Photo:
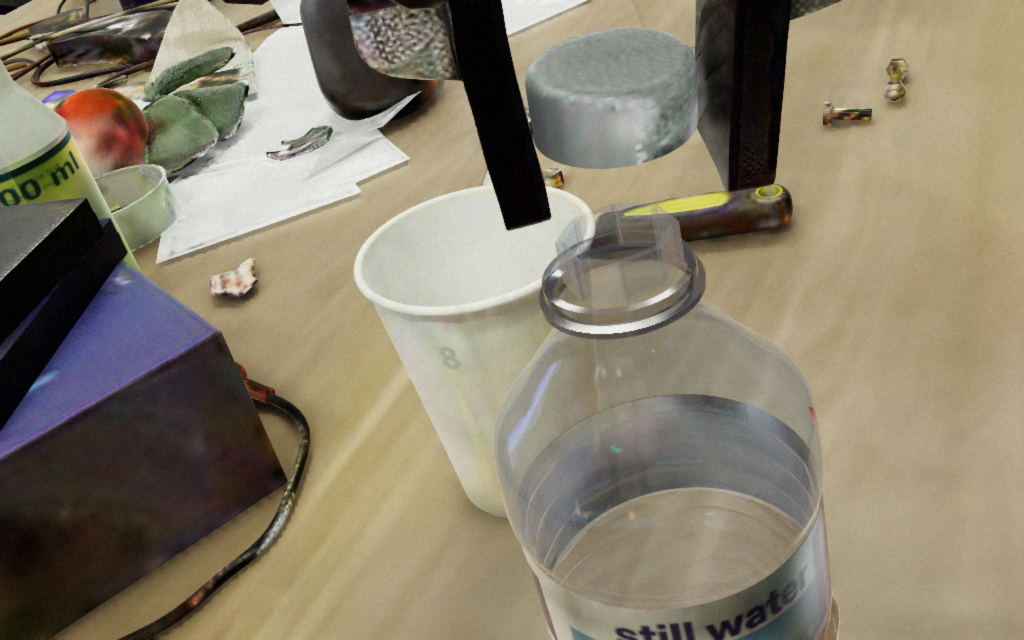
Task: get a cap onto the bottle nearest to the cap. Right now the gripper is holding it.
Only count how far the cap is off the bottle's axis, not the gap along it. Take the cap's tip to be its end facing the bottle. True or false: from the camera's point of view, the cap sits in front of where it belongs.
True
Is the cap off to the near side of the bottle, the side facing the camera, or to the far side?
near
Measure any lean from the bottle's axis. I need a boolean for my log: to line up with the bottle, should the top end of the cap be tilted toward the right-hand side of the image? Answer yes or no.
no
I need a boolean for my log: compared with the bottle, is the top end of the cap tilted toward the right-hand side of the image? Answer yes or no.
yes
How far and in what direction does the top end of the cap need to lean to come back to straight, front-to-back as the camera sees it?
4° away from the camera
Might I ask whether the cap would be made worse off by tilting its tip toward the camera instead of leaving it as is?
No
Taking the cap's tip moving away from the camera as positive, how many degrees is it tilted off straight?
4°
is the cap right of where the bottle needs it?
yes
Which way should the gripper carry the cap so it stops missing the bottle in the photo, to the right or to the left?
It should carry it to the left.
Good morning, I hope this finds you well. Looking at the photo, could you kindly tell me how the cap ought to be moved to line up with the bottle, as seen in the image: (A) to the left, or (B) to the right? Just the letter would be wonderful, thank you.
A
